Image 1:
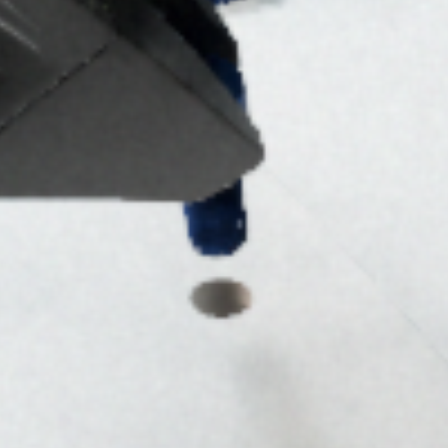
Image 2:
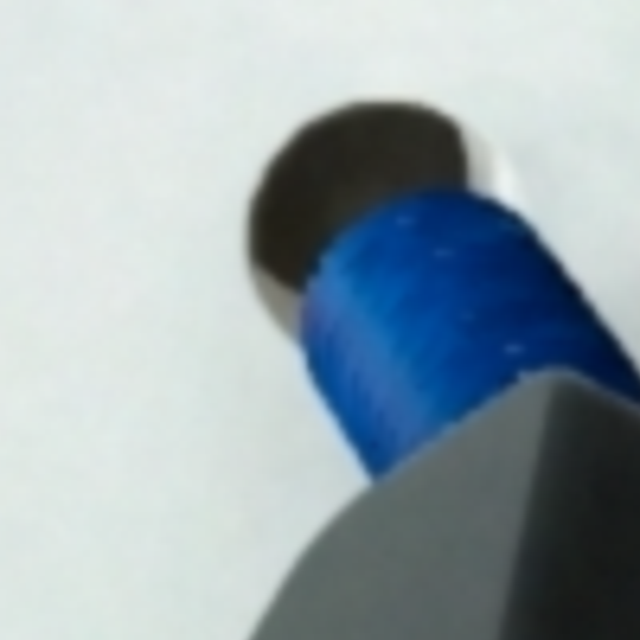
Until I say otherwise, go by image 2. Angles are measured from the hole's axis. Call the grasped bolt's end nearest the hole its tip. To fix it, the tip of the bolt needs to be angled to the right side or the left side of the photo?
It needs to be angled to the right side.
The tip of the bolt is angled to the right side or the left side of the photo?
It is angled to the left side.
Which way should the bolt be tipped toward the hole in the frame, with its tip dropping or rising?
dropping
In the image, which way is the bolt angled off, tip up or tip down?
Tip up
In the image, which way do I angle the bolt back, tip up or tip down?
Tip down
